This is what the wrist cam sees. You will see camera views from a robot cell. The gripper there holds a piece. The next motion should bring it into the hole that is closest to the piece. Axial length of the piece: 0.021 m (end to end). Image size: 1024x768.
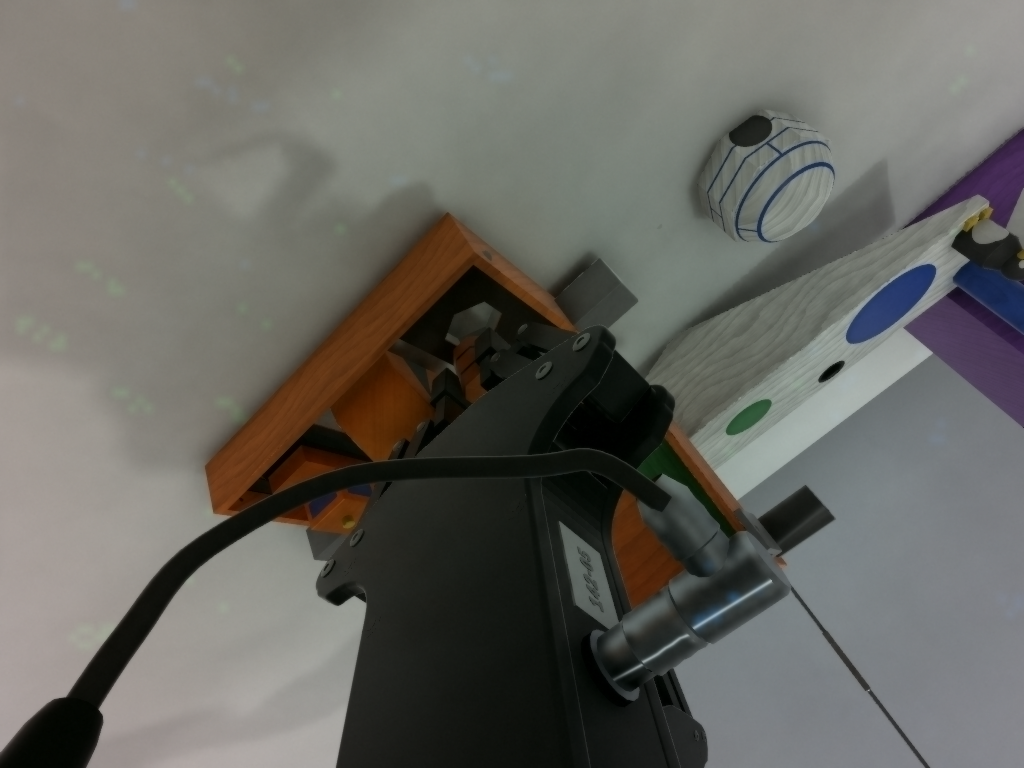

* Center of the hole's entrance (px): (474, 326)
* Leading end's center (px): (475, 354)
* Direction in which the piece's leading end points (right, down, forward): [-0.24, -0.59, 0.77]
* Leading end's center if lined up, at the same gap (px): (477, 332)
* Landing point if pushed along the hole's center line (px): (472, 349)
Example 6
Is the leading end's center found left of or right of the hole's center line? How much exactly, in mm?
Left, 4.1 mm
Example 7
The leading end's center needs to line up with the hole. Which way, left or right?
Right
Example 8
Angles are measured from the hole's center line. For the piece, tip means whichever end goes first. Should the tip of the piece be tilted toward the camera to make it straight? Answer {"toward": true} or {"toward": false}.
{"toward": true}
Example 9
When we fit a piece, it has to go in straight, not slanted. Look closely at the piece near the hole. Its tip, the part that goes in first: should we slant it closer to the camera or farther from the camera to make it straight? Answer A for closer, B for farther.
A
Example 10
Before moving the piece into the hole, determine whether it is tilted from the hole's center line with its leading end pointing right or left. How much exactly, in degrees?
Right, 6 degrees
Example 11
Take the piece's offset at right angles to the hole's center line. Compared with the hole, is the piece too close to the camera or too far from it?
Too far
